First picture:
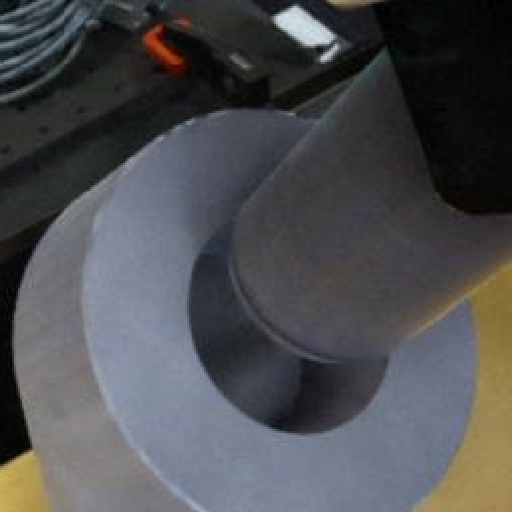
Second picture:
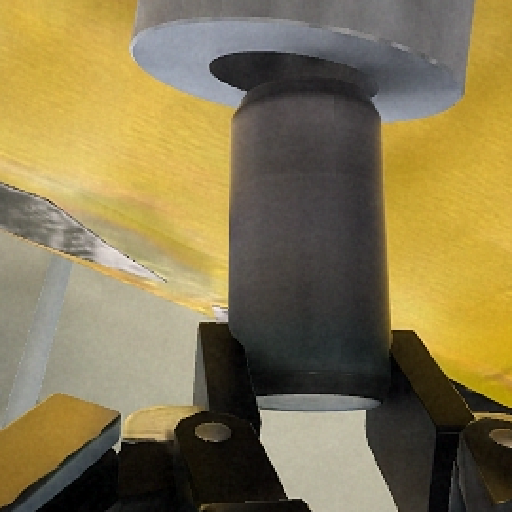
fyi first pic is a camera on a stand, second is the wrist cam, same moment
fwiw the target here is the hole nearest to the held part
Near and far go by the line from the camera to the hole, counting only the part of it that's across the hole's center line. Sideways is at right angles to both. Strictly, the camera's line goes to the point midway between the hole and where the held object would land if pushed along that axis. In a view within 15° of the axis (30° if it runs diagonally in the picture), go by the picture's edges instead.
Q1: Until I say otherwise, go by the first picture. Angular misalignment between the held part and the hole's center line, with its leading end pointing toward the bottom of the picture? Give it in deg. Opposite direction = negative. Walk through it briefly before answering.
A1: Leading end at [310, 283]
20 mm back along its center line: [397, 204]
If it were straight, that would be at [410, 238]
The difference has a component of 37.0 px toward the top of the picture
At about 8.33 px/mm, that's 37.0 / 8.33 = 4.4 mm
Its back end leans asin(4.4 / 20) = 13° that way, so its leading end points toward the bottom of the picture
So: 13
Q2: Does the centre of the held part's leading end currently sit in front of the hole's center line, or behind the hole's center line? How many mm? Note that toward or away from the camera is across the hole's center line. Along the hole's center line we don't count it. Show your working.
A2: The first picture: leading end at [310, 283], hole at [291, 319]
The second picture: leading end at [305, 104], hole at [293, 79]
Let g be the gap along the axis, d the offset away from the first picture's camera, and s the offset downward in the first picture
s ≈ -3.4 mm
In the first picture it looks 4.1 mm out along the axis: 0.6 g + 0.8 d + 0.01 s = 4.1
In the second picture it looks 4.2 mm out along the axis: 0.96 g + 0.12 d + 0.25 s = 4.2
Solving: g = 5.1 mm, d = 1.3 mm
So: 1.3 mm behind
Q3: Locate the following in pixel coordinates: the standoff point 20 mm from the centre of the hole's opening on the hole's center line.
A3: [386, 280]
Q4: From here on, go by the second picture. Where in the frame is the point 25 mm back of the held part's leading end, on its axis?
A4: [307, 234]
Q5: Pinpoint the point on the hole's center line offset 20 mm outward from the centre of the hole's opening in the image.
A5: [278, 183]
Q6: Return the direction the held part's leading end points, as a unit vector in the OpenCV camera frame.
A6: [0.02, -0.94, 0.33]
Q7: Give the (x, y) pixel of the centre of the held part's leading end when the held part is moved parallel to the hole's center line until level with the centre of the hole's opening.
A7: [308, 78]
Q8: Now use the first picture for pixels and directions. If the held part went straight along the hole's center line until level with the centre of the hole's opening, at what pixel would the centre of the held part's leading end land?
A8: [288, 293]
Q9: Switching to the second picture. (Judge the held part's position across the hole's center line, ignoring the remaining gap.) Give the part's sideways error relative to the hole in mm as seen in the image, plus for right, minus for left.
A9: +2.8 mm
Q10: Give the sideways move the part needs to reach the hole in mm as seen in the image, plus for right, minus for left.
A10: -2.8 mm
